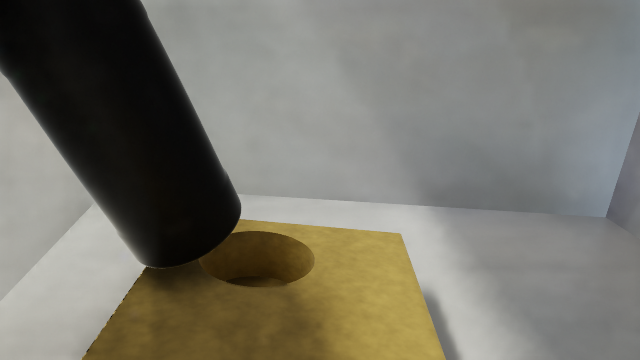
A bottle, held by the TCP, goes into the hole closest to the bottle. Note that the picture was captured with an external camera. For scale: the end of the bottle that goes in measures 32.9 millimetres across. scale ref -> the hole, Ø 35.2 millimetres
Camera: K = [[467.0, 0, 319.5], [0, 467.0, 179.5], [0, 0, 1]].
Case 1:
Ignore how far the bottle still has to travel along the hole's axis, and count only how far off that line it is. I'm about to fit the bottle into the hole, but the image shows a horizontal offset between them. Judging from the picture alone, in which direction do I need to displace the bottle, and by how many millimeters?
Right, 19.7 mm.

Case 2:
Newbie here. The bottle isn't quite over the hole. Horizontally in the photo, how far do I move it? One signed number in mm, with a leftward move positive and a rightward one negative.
-19.7 mm

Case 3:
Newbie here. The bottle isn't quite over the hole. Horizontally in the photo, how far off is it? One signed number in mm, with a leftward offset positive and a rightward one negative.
+19.7 mm

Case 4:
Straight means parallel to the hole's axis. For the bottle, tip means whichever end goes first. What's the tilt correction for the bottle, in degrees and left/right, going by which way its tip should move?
24° left

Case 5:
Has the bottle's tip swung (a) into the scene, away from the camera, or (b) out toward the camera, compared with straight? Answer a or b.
a

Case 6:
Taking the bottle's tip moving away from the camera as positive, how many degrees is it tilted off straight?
11°

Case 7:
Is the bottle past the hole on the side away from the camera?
No

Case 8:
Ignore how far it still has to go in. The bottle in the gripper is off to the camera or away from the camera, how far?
To the camera, 3.1 mm.
